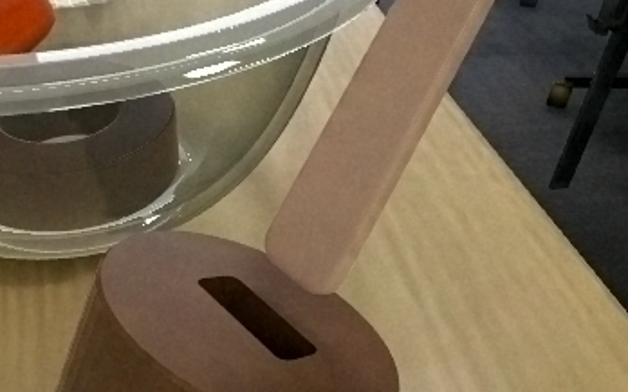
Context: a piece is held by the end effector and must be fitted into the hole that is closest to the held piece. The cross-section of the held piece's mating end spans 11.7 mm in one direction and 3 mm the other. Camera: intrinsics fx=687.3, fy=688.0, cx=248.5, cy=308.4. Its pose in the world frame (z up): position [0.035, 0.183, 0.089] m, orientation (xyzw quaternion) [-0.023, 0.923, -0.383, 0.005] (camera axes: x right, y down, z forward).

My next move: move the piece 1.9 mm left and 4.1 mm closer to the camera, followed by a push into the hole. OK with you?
Not yet. Swing the piece's rear end 3° closer to the camera, pivoting on its leading end. Then make that move, and guide it straight in.
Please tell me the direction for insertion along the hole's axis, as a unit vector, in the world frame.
[0.37, 0.26, -0.89]
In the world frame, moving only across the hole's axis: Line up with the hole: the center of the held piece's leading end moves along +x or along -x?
+x
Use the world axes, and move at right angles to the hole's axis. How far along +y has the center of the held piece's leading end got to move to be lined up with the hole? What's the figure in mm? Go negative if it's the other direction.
3.2
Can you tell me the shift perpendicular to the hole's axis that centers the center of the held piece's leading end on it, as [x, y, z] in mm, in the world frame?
[2.5, 3.2, 2.0]
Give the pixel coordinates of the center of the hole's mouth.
(256, 315)
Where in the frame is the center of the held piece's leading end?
(293, 276)
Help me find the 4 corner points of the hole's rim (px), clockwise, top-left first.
(193, 279), (234, 274), (321, 352), (282, 362)
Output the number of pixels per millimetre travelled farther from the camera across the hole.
3.9
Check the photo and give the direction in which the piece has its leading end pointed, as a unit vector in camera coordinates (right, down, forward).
[-0.42, 0.81, 0.41]
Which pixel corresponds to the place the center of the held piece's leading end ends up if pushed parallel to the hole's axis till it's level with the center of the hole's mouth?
(277, 308)
